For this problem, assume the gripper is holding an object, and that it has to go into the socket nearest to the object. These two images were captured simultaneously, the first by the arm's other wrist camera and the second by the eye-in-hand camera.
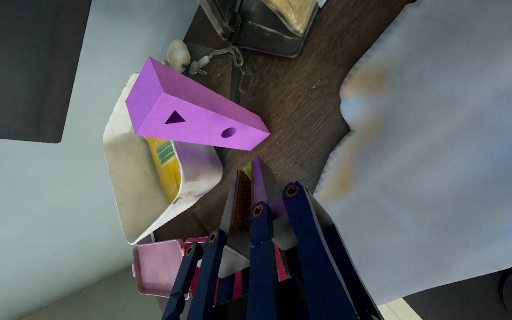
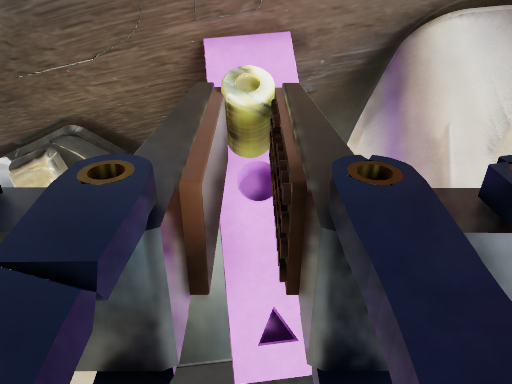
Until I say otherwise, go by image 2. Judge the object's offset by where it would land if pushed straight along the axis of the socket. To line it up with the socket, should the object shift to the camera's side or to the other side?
the other side
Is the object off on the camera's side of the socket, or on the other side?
the camera's side
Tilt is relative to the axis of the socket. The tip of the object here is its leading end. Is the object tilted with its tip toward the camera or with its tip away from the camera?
It's tilted 10.8° with its tip toward the camera.
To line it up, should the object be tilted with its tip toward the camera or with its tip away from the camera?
Tilt it 10.8° with its tip away from the camera.
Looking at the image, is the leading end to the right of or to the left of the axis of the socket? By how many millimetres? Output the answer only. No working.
3.2 mm left
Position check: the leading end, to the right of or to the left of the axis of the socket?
left
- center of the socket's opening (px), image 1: (228, 132)
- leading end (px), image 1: (248, 164)
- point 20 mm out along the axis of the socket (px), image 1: (237, 149)
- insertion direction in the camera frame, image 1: [-0.47, -0.83, 0.29]
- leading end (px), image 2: (249, 140)
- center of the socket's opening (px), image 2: (258, 180)
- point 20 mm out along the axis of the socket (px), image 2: (259, 160)
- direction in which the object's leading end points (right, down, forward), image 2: [0.00, 0.49, 0.87]
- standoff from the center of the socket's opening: 38.3 mm
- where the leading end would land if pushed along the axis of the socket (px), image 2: (249, 185)
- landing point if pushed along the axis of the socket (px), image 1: (230, 130)
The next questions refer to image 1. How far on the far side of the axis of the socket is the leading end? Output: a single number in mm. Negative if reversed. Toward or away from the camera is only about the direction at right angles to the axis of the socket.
-2.9
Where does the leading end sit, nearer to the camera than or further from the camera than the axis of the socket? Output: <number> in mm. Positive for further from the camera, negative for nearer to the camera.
-2.9
